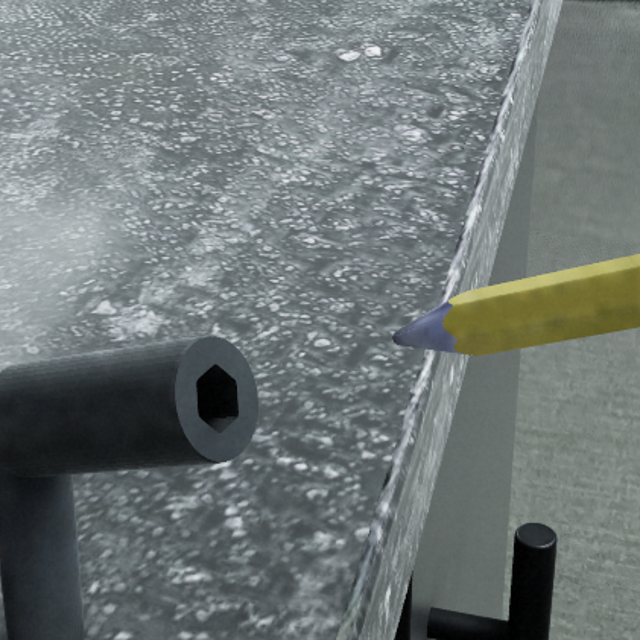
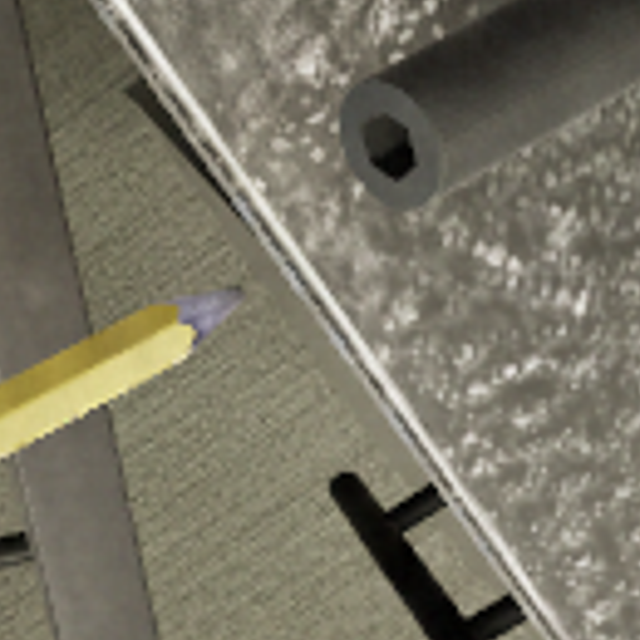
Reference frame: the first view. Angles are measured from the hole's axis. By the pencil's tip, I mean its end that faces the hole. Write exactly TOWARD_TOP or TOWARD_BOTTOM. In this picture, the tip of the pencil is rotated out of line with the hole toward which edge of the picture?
TOWARD_BOTTOM

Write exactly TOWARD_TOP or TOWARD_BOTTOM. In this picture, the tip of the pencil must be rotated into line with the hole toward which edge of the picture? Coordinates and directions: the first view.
TOWARD_TOP

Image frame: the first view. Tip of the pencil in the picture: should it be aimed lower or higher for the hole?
higher

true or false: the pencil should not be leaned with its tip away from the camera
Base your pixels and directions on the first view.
true

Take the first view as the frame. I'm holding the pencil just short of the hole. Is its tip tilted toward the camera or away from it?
Away from the camera.

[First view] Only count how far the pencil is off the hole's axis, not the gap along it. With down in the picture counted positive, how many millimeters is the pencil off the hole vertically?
-4.7 mm

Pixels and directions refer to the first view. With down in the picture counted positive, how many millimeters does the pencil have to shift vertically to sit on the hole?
4.7 mm

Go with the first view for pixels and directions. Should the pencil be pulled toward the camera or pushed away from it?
pulled

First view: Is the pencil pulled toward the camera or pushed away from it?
pushed

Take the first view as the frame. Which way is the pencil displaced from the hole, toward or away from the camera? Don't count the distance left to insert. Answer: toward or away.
away
